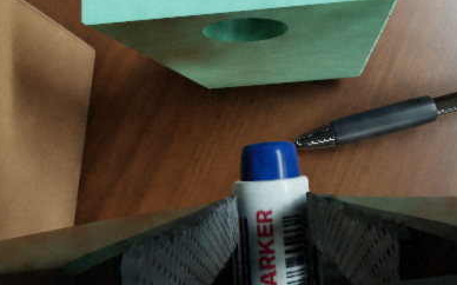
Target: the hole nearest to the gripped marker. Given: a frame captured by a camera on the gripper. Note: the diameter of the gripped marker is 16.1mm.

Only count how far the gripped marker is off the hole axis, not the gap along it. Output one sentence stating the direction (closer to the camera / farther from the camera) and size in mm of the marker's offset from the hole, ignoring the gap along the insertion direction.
The marker is 2.0 mm farther from the camera.
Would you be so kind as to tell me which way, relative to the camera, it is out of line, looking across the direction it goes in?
Away from the camera
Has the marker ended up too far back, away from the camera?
Yes
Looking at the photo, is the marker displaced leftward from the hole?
No
